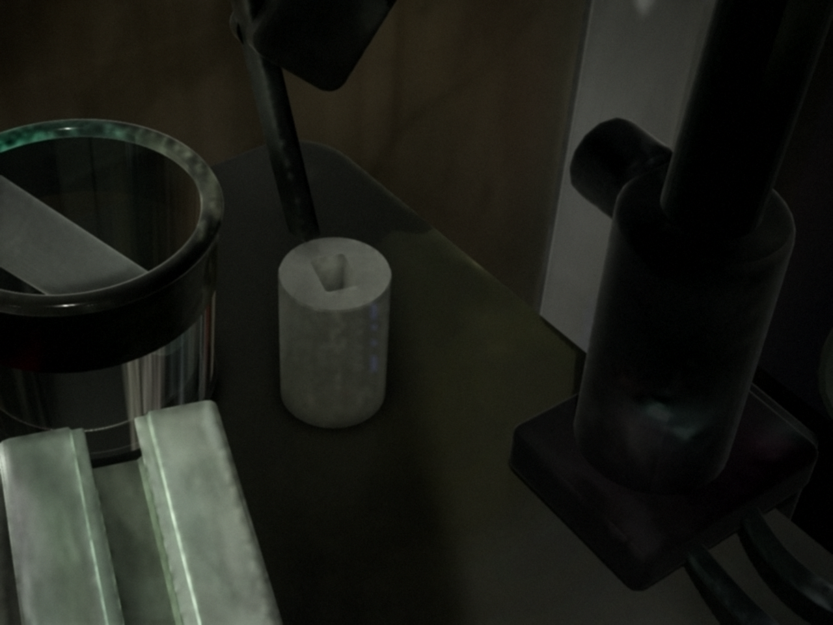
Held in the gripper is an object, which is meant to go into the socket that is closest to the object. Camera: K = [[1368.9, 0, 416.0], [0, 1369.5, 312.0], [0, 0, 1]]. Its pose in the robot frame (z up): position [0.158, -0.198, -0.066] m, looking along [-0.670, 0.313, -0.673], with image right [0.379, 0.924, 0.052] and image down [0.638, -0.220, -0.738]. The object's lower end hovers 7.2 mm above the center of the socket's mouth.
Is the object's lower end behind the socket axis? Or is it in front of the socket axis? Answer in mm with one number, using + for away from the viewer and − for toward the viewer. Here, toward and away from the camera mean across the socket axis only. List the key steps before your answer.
Leading end at (304, 234), socket at (334, 272)
Gap along the axis ≈ 7.2 mm
Pushed straight in, it lands at (304, 260)
Its miss has a component of 12.2 px away from the viewer
Scale that way ≈ 2.97 px/mm
Offset = 12.2 / 2.97 = 4.1 mm
=> 4.1
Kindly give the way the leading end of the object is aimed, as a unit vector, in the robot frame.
[0.23, 0.14, -0.96]
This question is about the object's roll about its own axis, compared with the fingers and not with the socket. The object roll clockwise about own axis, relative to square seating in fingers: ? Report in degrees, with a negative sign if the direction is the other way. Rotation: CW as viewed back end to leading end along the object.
-12
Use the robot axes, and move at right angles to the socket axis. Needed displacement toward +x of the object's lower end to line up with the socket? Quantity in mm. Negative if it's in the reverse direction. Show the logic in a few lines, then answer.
Move to the right ≈ 6.6 mm, along [0.33, 0.94, 0.00]
Move away from the viewer ≈ -4.1 mm, along [-0.94, 0.33, 0.00]
x: 6.6 × 0.33 + -4.1 × -0.94 = 6.0 mm
=> 6.0
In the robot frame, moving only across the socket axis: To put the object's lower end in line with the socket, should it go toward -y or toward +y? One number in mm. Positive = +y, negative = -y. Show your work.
Move to the right ≈ 6.6 mm, along [0.33, 0.94, 0.00]
Move away from the viewer ≈ -4.1 mm, along [-0.94, 0.33, 0.00]
y: 6.6 × 0.94 + -4.1 × 0.33 = 4.9 mm
=> 4.9
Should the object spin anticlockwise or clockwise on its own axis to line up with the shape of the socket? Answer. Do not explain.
Clockwise
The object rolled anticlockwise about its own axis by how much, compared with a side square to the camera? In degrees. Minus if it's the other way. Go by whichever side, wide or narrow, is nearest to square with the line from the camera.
25
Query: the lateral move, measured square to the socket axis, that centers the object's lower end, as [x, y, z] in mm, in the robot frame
[6.1, 4.8, 0.0]
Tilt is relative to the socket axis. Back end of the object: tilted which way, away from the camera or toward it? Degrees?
Away from the camera, 10°
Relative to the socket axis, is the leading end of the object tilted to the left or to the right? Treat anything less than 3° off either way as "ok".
Right
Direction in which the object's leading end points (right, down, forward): [0.17, 0.83, 0.54]
